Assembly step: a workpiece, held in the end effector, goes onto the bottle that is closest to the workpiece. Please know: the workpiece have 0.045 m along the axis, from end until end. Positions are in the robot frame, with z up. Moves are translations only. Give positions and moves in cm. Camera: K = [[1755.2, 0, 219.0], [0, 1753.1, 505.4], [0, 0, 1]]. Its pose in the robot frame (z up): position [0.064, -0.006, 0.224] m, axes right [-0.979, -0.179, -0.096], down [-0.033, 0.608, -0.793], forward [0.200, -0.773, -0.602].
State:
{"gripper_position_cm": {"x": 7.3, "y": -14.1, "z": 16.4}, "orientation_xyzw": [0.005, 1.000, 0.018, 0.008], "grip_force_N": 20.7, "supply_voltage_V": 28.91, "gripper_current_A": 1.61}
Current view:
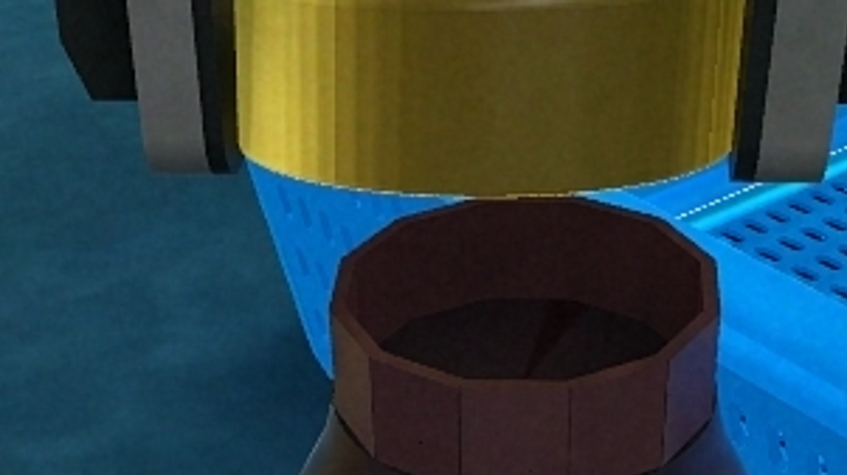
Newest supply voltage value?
28.91 V

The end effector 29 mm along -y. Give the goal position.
{"x": 7.3, "y": -17.0, "z": 16.4}

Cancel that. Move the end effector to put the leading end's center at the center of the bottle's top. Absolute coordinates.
{"x": 7.0, "y": -14.3, "z": 14.9}
